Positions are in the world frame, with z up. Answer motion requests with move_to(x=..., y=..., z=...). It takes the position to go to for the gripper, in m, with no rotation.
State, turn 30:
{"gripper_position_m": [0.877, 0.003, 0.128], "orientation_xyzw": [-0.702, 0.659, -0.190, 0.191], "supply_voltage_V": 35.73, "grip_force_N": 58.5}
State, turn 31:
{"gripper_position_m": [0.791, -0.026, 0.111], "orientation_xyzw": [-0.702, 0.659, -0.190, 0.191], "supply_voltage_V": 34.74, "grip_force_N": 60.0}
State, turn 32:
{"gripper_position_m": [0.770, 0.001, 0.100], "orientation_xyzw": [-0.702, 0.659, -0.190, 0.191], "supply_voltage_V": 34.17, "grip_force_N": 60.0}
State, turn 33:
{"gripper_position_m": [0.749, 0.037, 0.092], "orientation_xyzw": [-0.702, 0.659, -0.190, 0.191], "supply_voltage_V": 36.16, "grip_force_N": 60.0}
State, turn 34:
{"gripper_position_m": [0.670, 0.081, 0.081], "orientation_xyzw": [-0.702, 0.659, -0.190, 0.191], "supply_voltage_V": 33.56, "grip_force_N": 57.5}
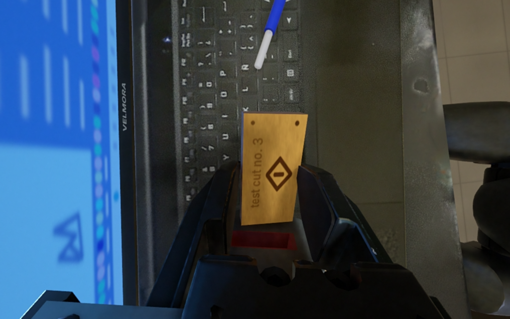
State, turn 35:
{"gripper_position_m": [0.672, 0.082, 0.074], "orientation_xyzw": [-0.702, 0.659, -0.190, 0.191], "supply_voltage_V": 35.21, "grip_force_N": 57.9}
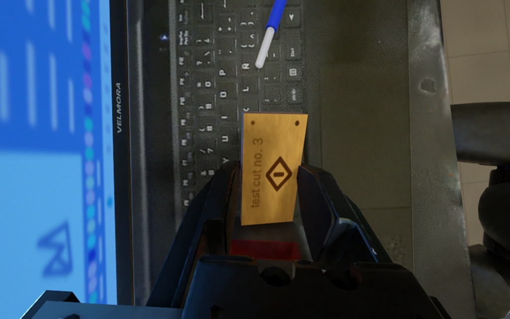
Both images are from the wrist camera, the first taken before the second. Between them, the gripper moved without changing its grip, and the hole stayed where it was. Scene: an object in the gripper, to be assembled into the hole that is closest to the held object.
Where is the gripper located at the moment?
[0.672, 0.082, 0.074]
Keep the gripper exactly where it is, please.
move_to(x=0.672, y=0.082, z=0.074)
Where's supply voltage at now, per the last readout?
35.21 V
